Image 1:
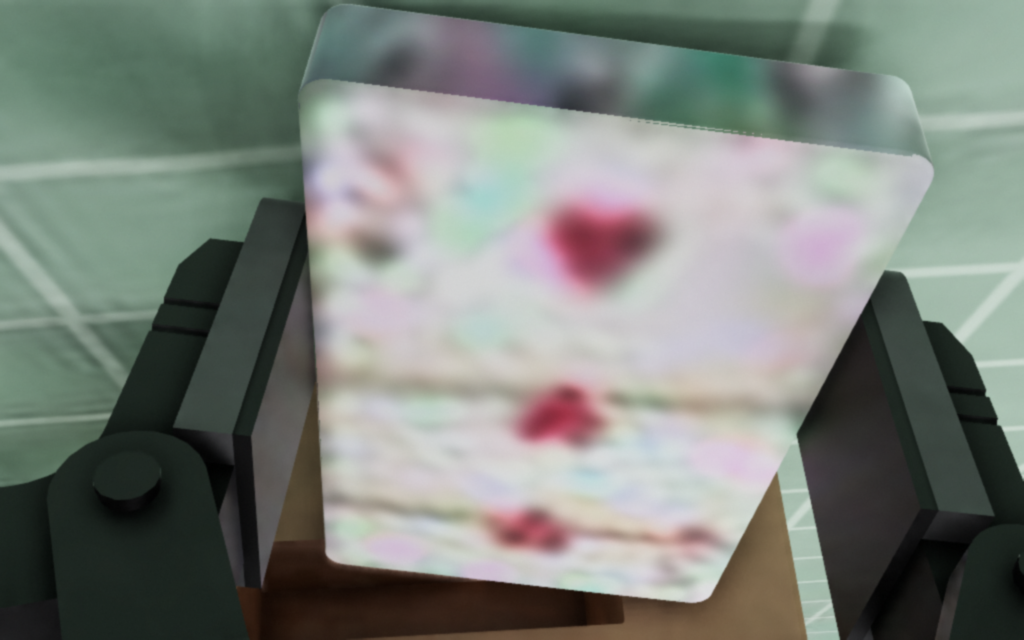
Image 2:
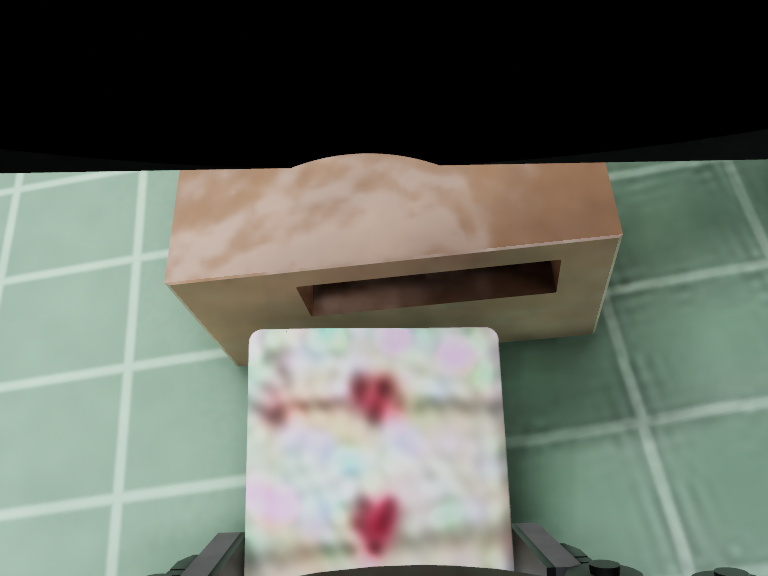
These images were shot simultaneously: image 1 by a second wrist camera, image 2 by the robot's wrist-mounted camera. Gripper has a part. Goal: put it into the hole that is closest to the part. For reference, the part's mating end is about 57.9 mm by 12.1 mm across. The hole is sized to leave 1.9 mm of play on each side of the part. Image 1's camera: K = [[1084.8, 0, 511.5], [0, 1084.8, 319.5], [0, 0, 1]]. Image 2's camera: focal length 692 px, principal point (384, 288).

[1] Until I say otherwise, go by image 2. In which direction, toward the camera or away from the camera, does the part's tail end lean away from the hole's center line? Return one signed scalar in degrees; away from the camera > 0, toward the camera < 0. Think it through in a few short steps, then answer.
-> If it were straight, the part would be seen about 64° from end-on
It's seen about 79° from end-on
Its tail end leans 79 - 64 = 15° away from the camera, so its leading end points toward the camera
Answer: 15
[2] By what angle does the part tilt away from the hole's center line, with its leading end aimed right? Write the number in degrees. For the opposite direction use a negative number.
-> 1
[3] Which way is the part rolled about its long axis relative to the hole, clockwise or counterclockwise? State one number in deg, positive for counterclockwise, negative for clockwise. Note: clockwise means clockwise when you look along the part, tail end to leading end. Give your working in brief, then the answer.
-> Across its leading end, its midline runs from (254, 333) to (490, 328)
Matched to the hole, that would run from (259, 337) to (491, 325)
So it's rolled about 9° clockwise
Answer: -9
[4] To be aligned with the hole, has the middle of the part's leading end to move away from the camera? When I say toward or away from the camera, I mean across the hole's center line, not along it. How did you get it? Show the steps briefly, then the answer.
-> Image 2: leading end at (372, 331), hole at (428, 289)
Image 1: leading end at (520, 549), hole at (428, 583)
Let g be the gap along the axis, d the offset away from image 2's camera, and s the offset to the right in image 2
s ≈ -13.9 mm
In image 2 it looks 9.0 mm out along the axis: 0.88 g + 0.48 d + 0.02 s = 9.0
In image 1 it looks 5.6 mm out along the axis: 0.21 g + 0.98 d + 0.01 s = 5.6
Solving: g = 8.3 mm, d = 4.1 mm
Answer: No
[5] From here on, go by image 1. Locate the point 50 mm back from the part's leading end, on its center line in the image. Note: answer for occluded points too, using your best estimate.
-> (568, 345)
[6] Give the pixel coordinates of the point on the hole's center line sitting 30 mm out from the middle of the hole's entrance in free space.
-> (430, 535)
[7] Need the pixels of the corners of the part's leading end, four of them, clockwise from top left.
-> (343, 496), (699, 534), (703, 605), (330, 566)
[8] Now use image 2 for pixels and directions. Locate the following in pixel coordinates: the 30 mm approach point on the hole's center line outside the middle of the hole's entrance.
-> (437, 409)
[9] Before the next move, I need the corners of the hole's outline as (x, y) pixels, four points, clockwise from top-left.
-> (295, 286), (561, 259), (556, 292), (311, 316)
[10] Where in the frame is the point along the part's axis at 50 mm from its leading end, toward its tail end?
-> (377, 552)
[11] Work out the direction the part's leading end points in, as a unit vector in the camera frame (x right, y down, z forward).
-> [-0.03, -0.97, 0.24]
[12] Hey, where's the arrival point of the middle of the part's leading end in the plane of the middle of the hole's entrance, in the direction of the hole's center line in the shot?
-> (372, 300)
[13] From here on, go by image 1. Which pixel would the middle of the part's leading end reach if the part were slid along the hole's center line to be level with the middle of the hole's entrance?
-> (516, 562)
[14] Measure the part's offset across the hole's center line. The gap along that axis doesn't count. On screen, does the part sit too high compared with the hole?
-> Yes
